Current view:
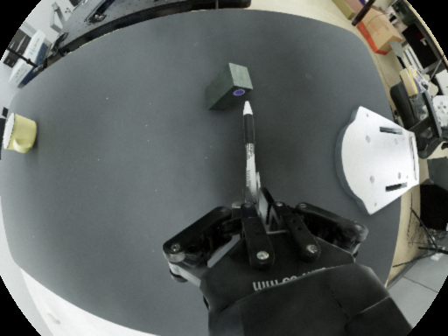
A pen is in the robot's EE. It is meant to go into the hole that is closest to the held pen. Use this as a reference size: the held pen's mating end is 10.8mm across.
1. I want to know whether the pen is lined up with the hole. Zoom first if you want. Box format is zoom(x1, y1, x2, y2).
zoom(190, 50, 290, 150)
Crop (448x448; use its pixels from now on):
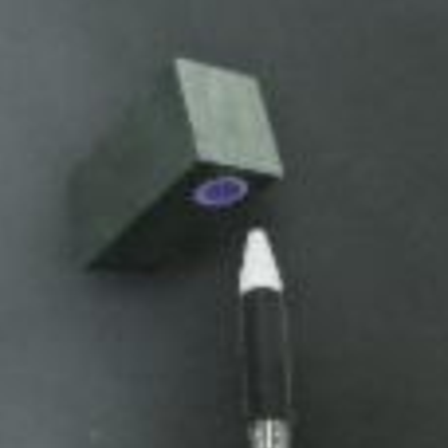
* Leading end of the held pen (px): (256, 233)
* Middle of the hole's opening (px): (220, 191)
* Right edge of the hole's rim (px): (241, 187)
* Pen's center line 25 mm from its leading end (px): (262, 318)
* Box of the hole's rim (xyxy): [199, 181, 241, 202]
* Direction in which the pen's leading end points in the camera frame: [-0.01, -0.98, 0.17]
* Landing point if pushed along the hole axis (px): (244, 187)

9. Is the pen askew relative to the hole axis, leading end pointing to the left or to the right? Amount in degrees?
8° right

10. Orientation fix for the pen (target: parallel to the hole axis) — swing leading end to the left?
Yes

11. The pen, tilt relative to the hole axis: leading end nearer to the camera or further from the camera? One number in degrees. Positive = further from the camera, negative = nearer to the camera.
+8

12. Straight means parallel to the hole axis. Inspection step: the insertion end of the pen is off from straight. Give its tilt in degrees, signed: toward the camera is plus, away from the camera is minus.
-8°

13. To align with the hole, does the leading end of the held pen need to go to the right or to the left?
Left
